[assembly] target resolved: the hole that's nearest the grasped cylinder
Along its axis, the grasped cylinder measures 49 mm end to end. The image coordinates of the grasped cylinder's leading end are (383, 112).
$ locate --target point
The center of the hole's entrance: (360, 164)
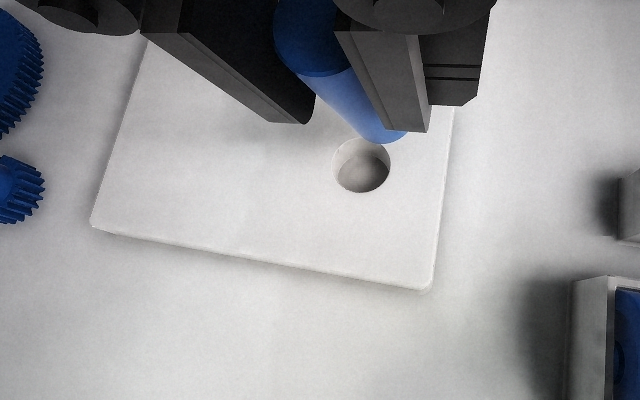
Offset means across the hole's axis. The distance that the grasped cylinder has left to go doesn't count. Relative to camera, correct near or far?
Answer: Near
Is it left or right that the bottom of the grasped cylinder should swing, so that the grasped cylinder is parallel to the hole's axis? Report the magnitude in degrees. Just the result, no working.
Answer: left, 10°
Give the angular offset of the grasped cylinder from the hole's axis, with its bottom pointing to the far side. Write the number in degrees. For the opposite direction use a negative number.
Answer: 11
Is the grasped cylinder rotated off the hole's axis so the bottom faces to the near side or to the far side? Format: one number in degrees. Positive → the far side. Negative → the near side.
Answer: 11
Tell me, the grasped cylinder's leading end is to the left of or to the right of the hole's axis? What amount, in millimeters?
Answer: right, 7.5 mm
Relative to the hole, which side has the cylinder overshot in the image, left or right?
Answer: Right
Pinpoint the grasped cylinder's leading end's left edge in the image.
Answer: (352, 117)
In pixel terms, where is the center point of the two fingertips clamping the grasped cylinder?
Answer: (346, 57)
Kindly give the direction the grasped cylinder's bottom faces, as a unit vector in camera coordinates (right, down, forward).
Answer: [0.31, 0.07, 0.95]
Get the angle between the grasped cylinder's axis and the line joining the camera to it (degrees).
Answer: 18°
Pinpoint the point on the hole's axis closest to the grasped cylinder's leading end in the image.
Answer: (355, 136)
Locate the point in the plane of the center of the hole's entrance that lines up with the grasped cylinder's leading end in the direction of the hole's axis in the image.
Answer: (384, 143)
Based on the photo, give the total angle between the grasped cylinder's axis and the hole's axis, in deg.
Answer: 15°
